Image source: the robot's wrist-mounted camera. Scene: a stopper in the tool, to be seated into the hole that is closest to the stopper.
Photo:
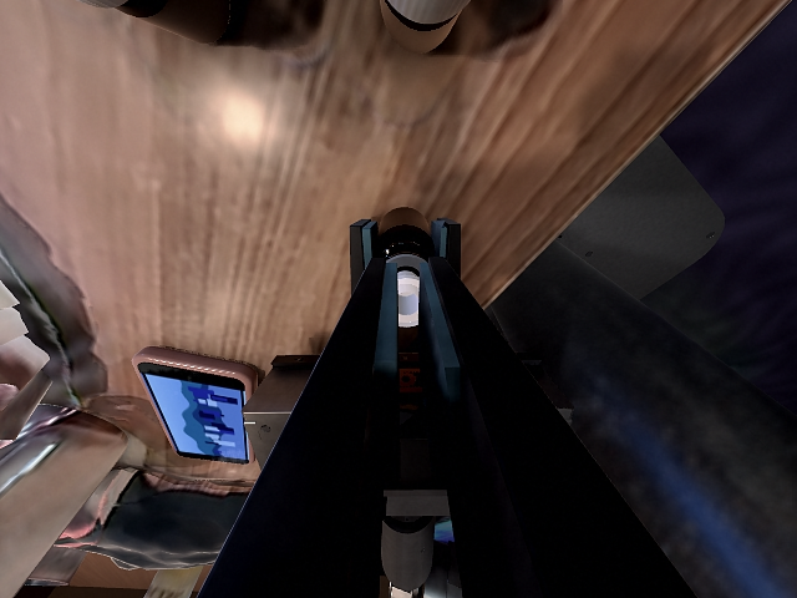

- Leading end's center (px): (405, 284)
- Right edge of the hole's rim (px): (421, 280)
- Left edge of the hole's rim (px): (389, 281)
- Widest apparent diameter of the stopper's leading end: 30 px
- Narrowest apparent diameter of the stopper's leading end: 27 px
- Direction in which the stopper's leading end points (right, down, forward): [-0.01, -0.52, 0.85]
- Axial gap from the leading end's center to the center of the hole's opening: 2.3 mm
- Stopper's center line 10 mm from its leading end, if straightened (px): (405, 302)
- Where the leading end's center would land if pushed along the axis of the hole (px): (404, 280)
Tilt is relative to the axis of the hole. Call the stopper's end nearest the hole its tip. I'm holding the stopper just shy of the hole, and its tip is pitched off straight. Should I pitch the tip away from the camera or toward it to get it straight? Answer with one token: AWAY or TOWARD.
TOWARD
